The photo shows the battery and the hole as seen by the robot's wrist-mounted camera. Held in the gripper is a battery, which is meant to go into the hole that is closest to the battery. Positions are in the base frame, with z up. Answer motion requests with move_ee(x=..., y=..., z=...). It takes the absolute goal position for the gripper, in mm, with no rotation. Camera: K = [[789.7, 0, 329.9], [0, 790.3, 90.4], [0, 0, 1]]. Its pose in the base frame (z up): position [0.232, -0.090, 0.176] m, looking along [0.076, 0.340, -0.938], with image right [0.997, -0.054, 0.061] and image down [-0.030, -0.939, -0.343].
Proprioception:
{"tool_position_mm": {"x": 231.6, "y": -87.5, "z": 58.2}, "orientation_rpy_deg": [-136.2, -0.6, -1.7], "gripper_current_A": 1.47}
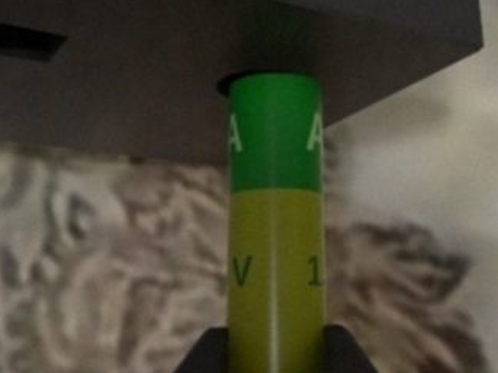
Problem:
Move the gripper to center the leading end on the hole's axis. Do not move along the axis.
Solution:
move_ee(x=229.7, y=-87.5, z=50.1)
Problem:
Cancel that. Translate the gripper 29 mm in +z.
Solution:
move_ee(x=231.6, y=-87.5, z=87.2)
